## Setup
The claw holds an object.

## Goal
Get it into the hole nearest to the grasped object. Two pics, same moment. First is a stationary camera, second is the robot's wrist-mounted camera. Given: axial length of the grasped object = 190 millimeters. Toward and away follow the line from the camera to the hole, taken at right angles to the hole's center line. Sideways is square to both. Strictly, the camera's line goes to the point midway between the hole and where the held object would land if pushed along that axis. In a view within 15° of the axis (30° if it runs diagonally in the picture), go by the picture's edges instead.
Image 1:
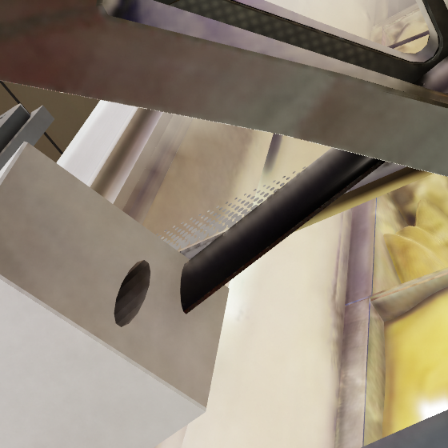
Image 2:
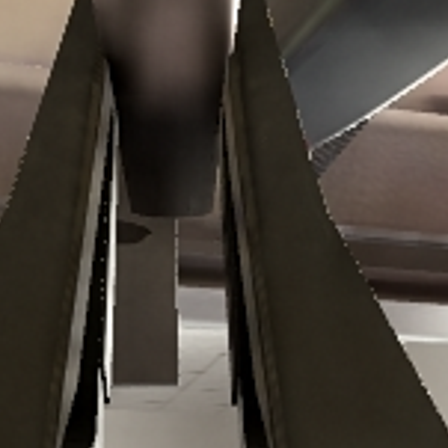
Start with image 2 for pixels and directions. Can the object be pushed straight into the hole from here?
No. Tilt the object's tail end 13.6 deg right and 7.8 deg down in the image, pivoting on its leading end. Shift the object 1.0 cm left and 0.2 cm down in the image. Then slide it straight in.
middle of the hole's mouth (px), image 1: (133, 291)
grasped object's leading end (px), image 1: (186, 286)
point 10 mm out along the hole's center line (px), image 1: (165, 263)
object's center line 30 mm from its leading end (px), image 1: (329, 175)
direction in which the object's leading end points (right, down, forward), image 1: [-0.76, 0.59, 0.27]
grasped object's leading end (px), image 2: (171, 210)
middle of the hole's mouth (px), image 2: (110, 231)
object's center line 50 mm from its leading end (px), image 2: (168, 103)
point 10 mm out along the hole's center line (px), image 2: (118, 224)
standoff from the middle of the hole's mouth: 1.7 cm
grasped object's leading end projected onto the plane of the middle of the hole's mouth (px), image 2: (154, 223)
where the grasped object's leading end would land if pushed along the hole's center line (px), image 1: (129, 334)
